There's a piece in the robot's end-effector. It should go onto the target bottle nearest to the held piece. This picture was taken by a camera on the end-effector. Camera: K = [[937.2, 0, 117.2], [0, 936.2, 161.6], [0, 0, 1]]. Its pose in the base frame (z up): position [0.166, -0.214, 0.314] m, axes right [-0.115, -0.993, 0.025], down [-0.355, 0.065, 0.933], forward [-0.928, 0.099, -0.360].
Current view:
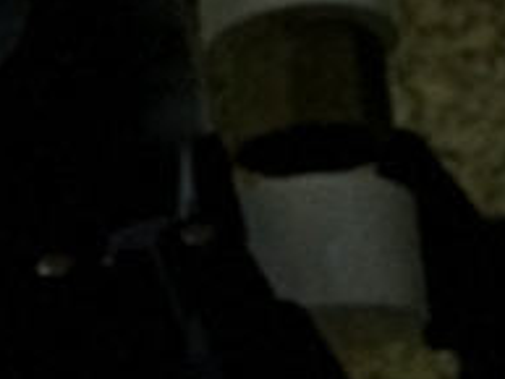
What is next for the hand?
Tilt the piece's rear end 4 degrees further from the camera, pivoting on its leading end. Shift the piece 11 mm nearer to the camera. Then slide it straight on.
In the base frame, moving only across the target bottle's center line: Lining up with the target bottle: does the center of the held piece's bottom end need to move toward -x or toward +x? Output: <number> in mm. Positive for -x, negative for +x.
-11
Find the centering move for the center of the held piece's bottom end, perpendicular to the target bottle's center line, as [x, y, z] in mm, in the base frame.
[11.3, 0.8, 0.0]
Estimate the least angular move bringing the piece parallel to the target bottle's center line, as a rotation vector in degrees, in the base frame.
[1, -4, 0]
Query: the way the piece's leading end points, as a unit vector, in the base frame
[-0.08, -0.01, -1.00]
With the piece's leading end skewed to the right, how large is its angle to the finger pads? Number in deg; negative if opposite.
0
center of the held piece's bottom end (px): (315, 213)
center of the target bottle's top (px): (312, 152)
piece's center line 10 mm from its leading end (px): (321, 273)
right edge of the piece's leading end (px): (414, 204)
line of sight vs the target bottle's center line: 69 degrees
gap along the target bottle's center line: 6 mm
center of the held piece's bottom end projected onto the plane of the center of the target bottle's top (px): (311, 177)
